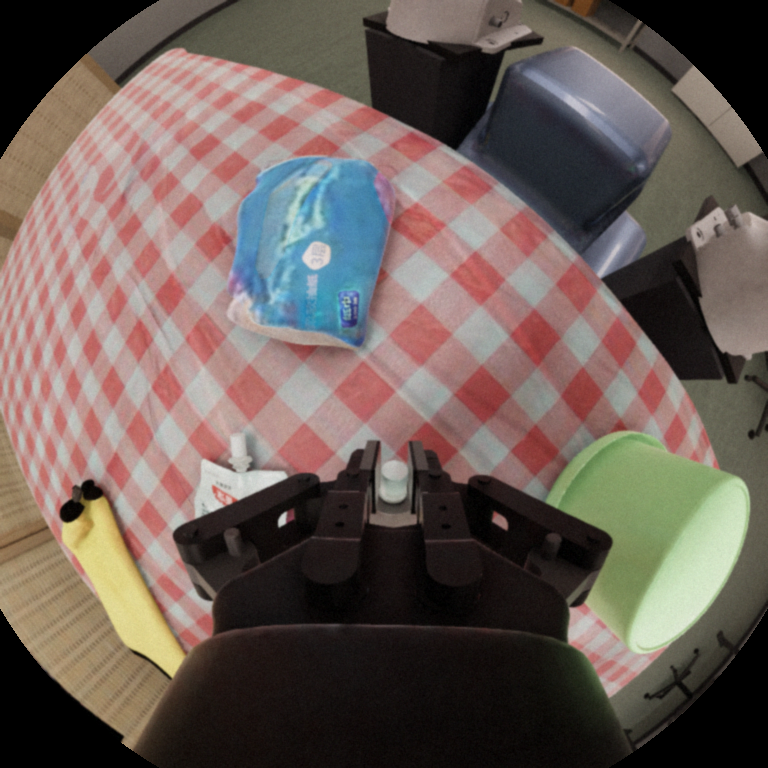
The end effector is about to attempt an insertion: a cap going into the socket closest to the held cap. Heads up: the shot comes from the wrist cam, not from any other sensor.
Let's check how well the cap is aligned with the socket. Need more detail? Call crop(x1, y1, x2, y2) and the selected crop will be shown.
crop(350, 430, 450, 530)
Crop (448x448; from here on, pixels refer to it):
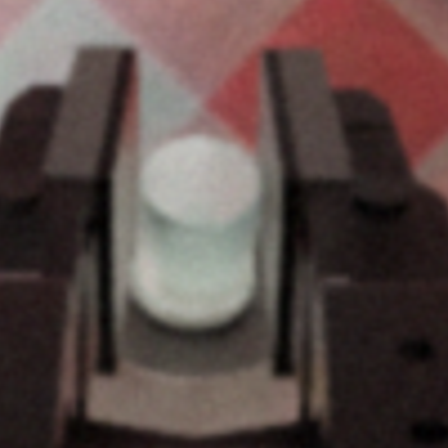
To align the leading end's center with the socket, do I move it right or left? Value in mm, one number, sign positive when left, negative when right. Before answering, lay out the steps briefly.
Leading end at [192, 280], socket at [194, 289]
Gap along the axis ≈ 1.0 mm
Pushed straight in, it lands at [192, 286]
Its miss has a component of 2.5 px left
Scale that way ≈ 8.3 px/mm
Offset = 2.5 / 8.3 = 0.3 mm
Final answer: -0.3
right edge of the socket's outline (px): [260, 291]
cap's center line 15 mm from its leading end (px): [199, 200]
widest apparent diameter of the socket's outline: 132 px
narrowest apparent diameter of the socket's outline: 93 px
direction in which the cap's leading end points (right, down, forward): [-0.03, 0.84, 0.54]
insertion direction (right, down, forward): [-0.01, 0.90, 0.43]
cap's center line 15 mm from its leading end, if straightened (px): [196, 189]
